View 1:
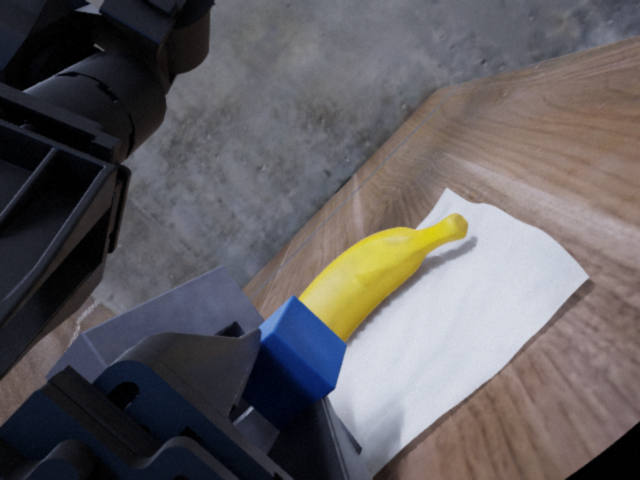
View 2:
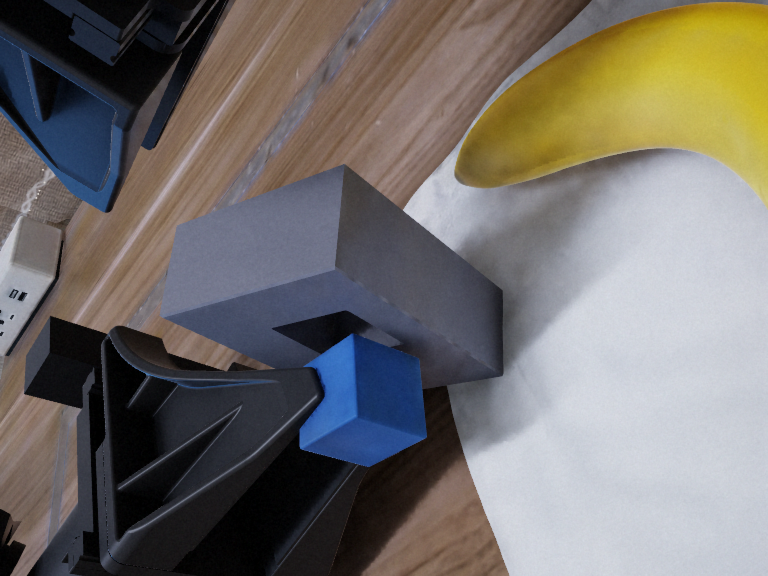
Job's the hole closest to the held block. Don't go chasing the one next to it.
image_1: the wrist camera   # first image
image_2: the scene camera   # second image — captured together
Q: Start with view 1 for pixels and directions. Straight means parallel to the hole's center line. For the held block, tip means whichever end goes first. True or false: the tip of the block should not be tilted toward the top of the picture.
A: False
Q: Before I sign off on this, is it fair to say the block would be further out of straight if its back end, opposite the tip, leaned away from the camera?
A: Yes
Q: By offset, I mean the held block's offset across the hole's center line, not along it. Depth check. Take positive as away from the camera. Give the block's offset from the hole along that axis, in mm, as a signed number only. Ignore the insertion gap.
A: +1
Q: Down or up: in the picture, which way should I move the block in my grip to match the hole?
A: up
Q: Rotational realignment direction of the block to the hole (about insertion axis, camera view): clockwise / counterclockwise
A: clockwise
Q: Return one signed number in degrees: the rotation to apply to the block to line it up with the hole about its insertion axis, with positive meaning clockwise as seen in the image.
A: 13.9
